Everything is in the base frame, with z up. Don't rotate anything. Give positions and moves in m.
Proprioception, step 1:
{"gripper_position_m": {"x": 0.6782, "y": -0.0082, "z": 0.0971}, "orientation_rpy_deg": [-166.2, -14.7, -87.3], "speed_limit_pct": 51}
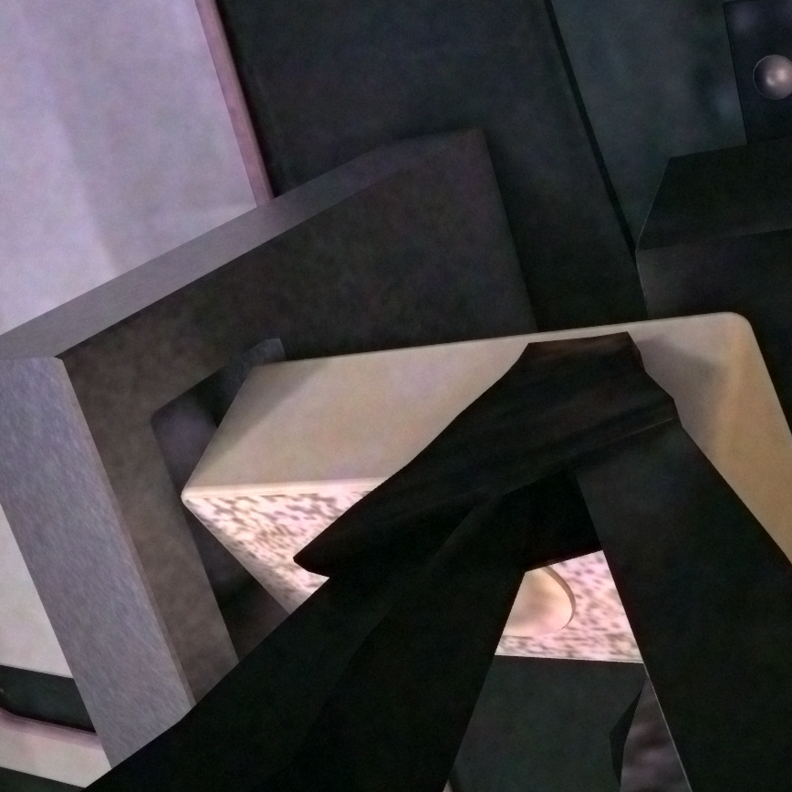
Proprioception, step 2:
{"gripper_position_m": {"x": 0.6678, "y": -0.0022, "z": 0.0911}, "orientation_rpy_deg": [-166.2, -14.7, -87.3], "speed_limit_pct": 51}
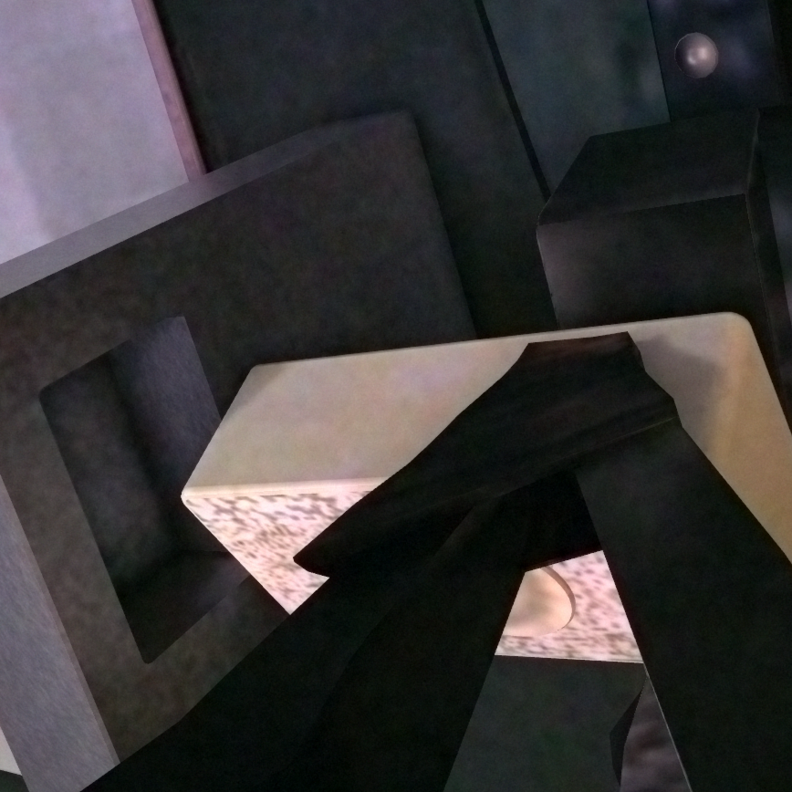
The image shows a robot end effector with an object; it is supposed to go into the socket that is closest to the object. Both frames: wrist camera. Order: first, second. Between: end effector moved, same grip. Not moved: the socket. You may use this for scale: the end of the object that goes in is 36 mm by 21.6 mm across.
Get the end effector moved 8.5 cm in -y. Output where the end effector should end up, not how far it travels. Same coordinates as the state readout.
{"x": 0.6678, "y": -0.0872, "z": 0.0911}
